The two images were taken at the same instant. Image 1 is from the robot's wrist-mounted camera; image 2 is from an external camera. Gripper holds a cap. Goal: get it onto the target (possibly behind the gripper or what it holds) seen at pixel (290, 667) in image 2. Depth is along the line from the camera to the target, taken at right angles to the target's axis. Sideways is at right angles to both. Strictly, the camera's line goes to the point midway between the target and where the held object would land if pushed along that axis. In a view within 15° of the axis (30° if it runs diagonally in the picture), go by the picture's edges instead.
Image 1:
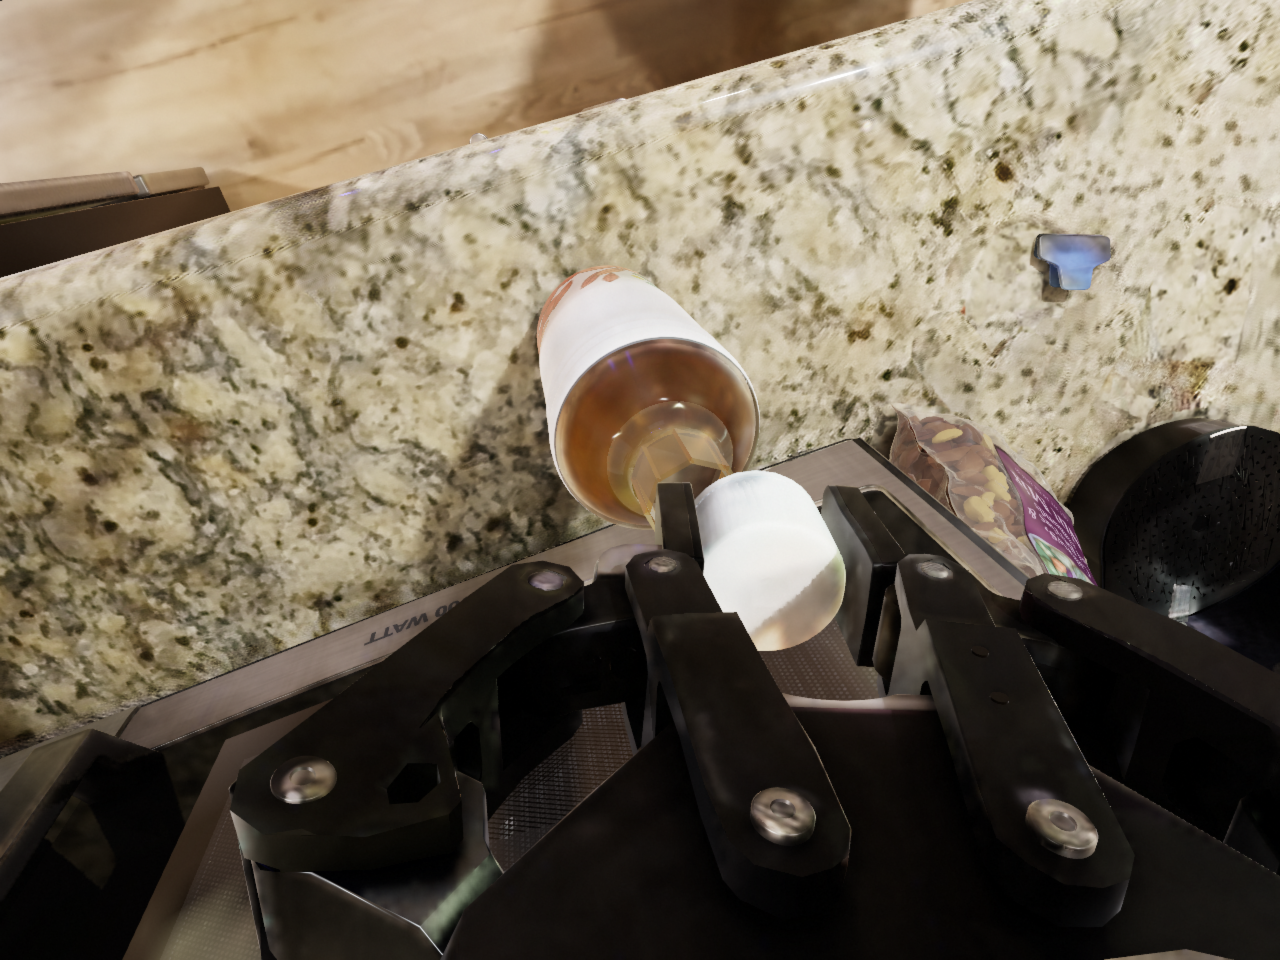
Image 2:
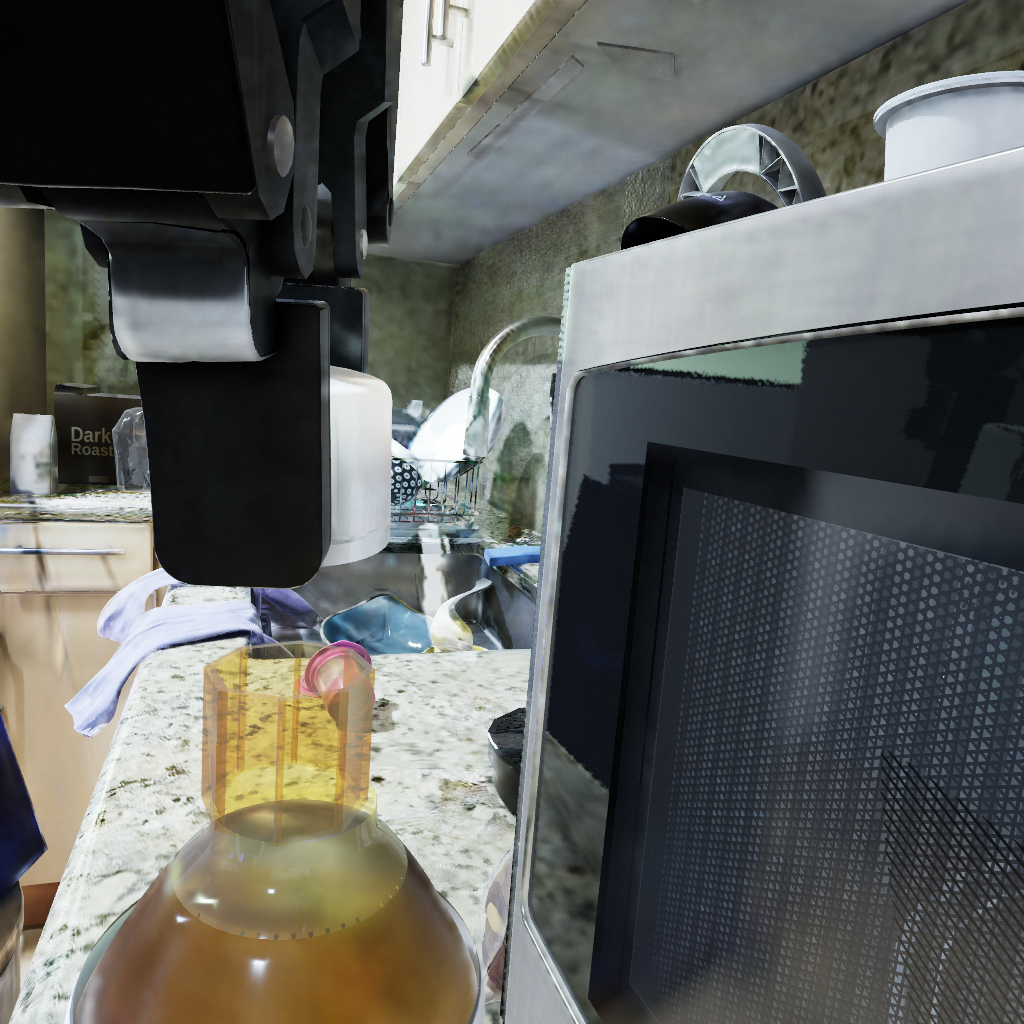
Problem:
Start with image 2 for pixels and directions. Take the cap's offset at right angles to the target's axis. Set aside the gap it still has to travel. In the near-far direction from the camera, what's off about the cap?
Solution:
It's too far from the camera.
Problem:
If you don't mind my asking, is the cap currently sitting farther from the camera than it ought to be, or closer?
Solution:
farther
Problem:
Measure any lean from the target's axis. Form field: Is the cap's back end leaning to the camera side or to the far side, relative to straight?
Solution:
The back end leans 9° to the camera side.
